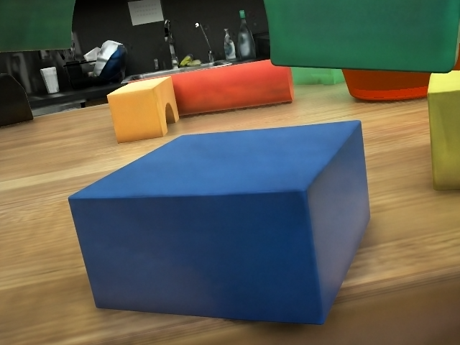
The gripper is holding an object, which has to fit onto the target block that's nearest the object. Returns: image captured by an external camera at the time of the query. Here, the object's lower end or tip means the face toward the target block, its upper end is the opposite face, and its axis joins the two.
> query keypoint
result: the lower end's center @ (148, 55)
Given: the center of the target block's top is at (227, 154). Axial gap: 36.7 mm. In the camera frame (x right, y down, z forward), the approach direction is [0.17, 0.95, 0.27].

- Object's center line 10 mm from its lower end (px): (147, 16)
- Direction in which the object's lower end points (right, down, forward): [-0.02, 0.97, 0.25]
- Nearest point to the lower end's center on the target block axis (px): (207, 41)
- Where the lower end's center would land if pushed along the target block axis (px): (174, 187)
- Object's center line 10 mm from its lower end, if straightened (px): (140, 16)
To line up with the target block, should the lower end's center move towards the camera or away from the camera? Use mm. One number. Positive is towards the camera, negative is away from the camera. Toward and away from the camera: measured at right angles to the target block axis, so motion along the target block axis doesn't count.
-26.3
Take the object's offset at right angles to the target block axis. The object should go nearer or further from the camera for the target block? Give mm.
Further, 26.3 mm.
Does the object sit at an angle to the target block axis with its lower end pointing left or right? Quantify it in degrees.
Left, 10°
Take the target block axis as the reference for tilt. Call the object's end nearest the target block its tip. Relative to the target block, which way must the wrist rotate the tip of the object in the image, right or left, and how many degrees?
Right, 10 degrees
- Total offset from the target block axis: 31.5 mm
